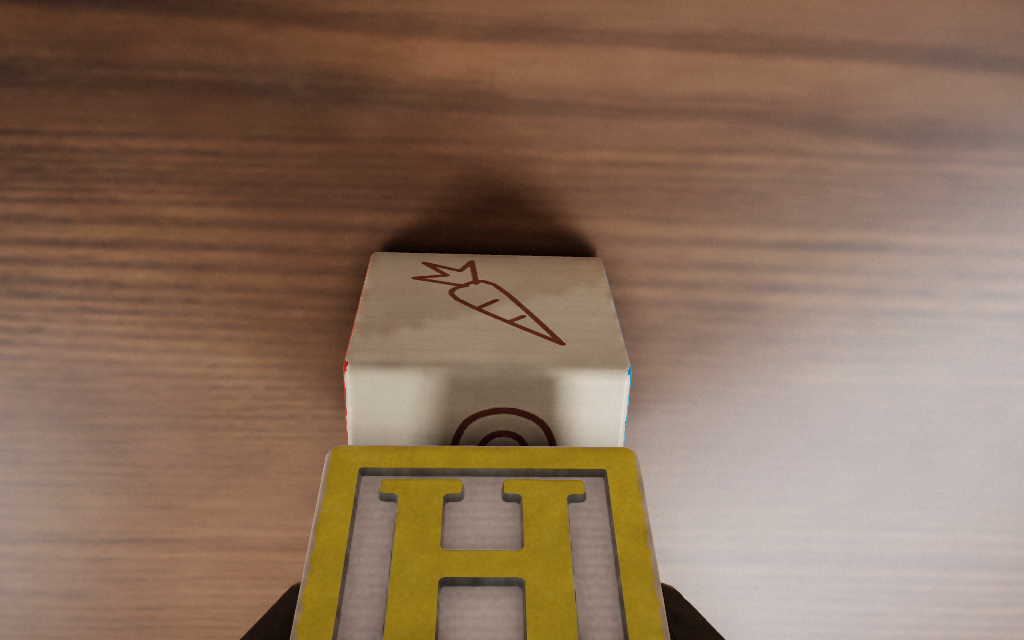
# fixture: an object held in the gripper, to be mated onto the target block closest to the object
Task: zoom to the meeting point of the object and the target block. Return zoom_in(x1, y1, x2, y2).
zoom_in(220, 130, 730, 640)
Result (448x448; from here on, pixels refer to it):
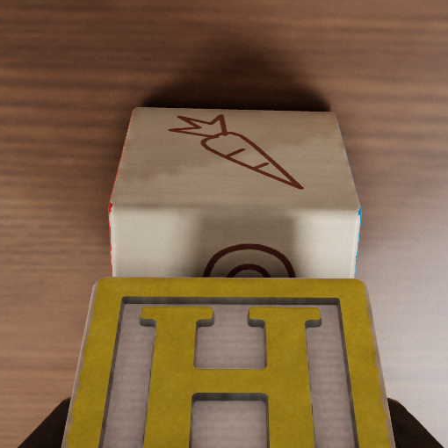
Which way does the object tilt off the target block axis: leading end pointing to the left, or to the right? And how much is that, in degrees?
right, 1 degree
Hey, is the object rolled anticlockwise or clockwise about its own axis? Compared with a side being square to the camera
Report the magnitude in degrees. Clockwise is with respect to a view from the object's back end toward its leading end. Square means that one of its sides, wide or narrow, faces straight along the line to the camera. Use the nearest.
0 degrees
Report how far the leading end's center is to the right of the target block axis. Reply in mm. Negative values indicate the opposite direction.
0
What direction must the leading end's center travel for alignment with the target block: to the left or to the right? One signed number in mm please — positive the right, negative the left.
0
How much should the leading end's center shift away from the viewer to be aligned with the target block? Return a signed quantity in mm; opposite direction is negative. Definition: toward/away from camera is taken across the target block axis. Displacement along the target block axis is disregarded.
-3
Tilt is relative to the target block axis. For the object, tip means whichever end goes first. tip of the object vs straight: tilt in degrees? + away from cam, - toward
-9°
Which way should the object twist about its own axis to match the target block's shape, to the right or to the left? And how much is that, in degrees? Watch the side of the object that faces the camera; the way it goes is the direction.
right, 1 degree
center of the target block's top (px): (232, 312)
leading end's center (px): (230, 368)
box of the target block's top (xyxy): [105, 204, 364, 405]
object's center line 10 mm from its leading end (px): (229, 439)
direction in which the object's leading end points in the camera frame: [-0.02, -0.58, 0.81]
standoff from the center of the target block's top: 7 mm
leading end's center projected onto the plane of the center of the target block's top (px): (230, 330)
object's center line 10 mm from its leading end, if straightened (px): (230, 429)
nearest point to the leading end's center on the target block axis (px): (232, 349)
